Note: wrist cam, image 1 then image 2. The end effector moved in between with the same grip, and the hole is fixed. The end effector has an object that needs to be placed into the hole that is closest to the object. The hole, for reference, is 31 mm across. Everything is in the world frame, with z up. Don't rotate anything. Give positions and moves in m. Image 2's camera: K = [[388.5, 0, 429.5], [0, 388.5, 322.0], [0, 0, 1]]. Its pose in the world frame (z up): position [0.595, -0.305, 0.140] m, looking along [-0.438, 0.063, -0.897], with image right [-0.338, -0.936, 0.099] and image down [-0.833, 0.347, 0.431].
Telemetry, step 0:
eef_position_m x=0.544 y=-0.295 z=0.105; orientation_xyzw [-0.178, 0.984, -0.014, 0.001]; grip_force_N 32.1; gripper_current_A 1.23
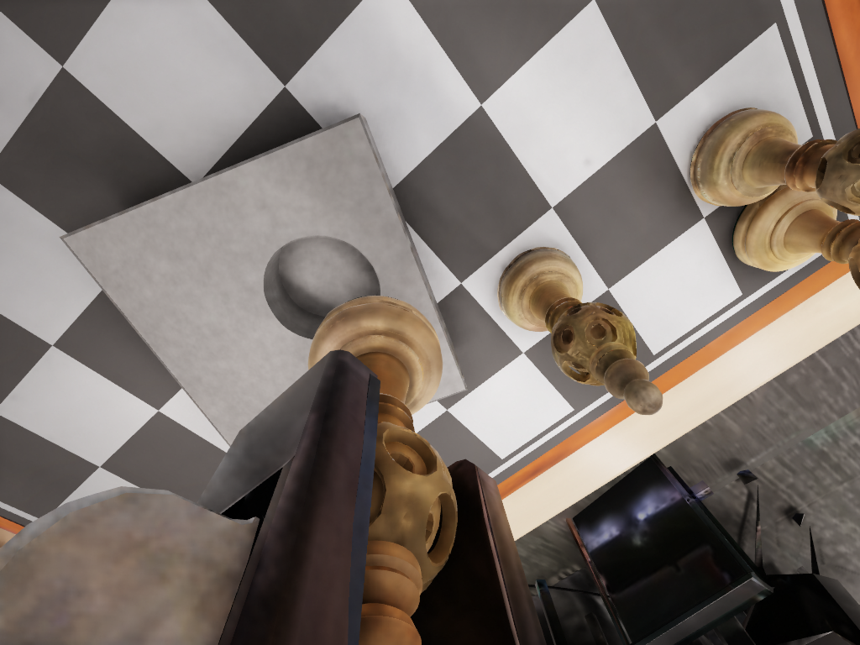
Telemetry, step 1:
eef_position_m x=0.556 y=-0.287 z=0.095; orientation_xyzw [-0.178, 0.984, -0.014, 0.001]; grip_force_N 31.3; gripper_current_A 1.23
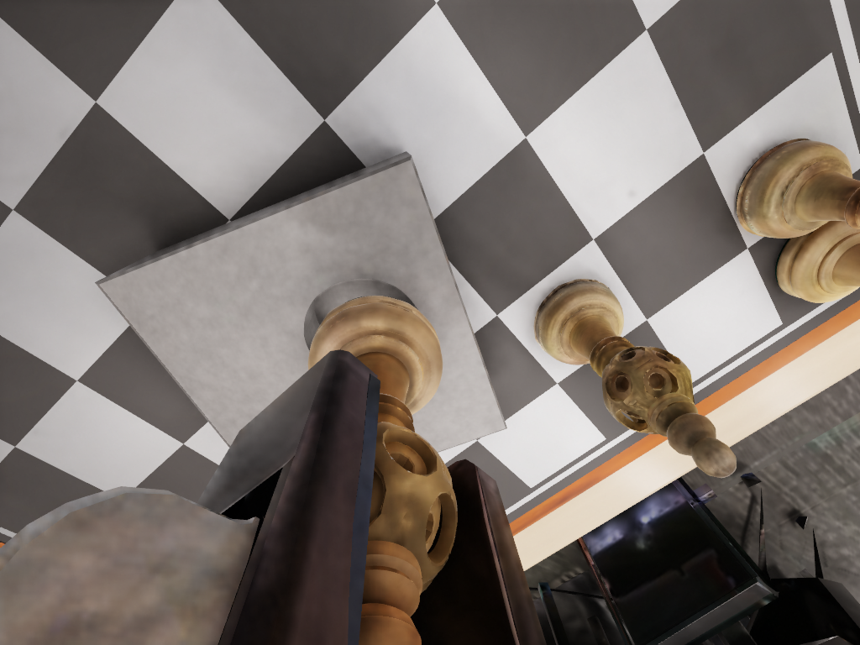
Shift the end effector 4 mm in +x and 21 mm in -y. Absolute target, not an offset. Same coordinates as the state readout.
x=0.560 y=-0.308 z=0.095
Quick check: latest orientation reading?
[-0.178, 0.984, -0.014, 0.001]
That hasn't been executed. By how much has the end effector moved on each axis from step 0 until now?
x=0.012 y=0.008 z=-0.010
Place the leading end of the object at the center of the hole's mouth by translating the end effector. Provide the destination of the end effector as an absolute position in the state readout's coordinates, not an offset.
x=0.555 y=-0.283 z=0.081
